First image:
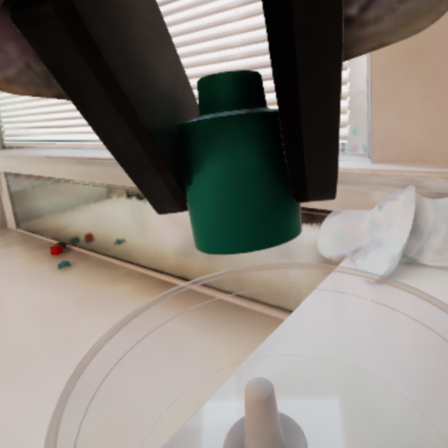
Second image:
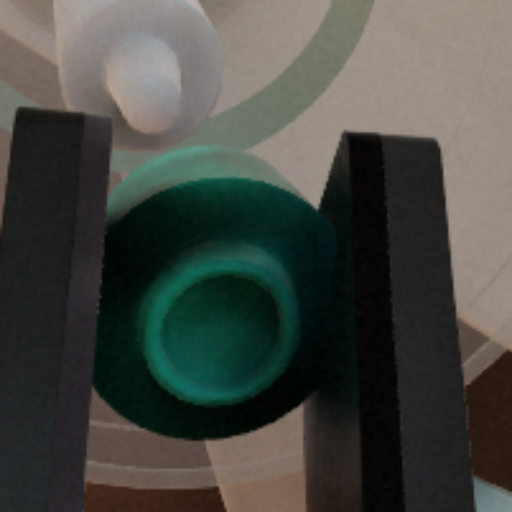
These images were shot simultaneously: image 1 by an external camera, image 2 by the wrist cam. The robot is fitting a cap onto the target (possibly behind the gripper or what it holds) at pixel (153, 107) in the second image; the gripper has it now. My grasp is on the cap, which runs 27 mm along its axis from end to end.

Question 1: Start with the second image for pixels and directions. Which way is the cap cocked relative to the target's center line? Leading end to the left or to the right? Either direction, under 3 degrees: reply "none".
none
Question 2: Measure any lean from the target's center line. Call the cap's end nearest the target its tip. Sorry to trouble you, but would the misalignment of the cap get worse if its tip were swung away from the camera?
Yes
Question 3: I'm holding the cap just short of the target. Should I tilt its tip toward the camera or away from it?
Toward the camera.
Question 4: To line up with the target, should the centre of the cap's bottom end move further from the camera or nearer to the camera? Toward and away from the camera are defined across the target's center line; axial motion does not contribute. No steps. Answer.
Nearer
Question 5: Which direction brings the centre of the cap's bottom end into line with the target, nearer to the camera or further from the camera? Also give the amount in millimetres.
Nearer, 4.0 mm
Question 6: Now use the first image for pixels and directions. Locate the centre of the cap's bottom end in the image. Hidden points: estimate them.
(249, 239)
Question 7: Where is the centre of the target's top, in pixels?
(258, 382)
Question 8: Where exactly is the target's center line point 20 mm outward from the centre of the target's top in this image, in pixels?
(249, 292)
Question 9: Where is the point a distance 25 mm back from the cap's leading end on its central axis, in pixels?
(231, 90)
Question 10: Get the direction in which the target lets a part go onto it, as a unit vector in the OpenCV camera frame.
[0.09, 0.97, 0.23]
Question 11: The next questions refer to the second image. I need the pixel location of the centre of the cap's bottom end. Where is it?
(197, 249)
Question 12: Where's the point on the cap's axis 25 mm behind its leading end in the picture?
(220, 326)
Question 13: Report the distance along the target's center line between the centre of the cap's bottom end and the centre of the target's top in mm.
32.0 mm
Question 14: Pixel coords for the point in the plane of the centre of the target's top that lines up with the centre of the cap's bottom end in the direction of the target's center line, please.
(164, 144)
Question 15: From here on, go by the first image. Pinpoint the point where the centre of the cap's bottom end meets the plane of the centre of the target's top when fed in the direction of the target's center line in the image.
(264, 396)
